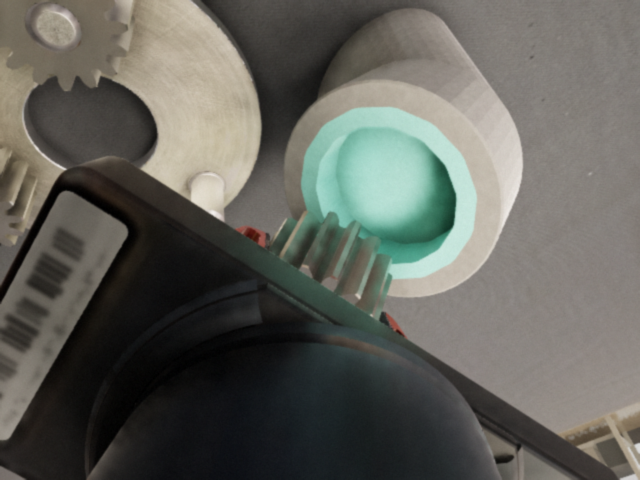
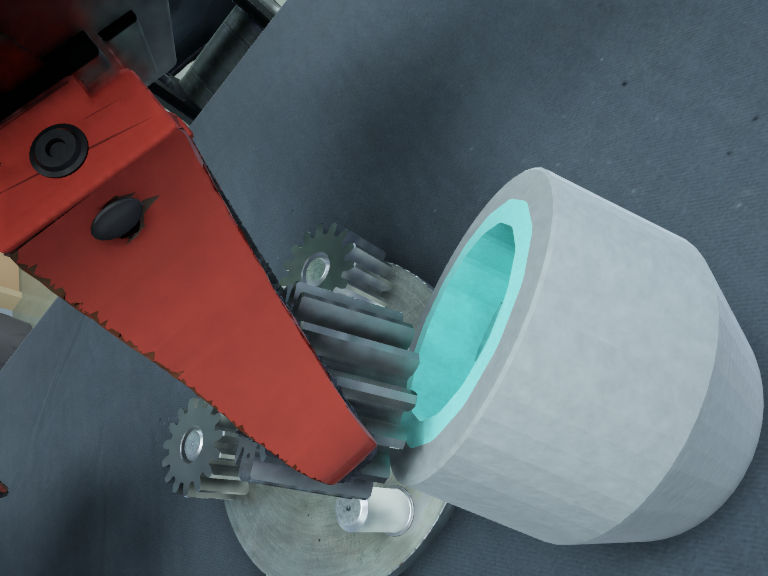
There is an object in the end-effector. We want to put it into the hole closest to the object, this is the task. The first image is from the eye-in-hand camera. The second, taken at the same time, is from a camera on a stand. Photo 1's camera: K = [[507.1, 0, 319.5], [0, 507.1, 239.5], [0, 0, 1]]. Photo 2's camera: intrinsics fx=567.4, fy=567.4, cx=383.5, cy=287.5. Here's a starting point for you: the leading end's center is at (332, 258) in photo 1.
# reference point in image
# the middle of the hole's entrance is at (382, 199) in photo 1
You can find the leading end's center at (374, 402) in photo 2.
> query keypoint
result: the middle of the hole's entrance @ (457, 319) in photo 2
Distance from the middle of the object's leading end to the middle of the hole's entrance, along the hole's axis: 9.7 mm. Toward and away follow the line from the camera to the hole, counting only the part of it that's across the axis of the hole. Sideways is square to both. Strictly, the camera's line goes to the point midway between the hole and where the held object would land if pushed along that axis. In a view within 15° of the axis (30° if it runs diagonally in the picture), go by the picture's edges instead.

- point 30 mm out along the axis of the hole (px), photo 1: (342, 240)
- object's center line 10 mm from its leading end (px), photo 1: (323, 279)
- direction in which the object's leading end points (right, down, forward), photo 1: [0.32, -0.65, 0.69]
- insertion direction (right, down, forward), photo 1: [0.46, -0.45, 0.76]
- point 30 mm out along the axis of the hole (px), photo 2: (337, 264)
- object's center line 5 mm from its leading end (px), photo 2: (353, 397)
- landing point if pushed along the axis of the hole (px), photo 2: (412, 418)
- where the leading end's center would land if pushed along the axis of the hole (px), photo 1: (344, 245)
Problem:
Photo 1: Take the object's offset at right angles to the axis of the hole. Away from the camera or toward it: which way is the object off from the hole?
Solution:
away
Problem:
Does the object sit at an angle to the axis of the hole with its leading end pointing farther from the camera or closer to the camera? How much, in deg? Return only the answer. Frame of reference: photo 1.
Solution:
5 degrees closer
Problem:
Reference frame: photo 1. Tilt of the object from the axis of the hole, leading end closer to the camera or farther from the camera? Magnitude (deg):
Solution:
5 degrees closer
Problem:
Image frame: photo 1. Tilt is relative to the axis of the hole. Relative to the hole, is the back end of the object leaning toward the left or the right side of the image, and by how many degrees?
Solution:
Toward the right side, 14 degrees
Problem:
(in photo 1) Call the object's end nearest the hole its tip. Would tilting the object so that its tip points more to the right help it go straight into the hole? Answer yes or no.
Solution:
yes
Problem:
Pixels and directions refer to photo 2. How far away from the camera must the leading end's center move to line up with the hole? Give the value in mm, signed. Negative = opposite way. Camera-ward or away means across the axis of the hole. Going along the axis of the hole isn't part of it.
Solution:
-2.8
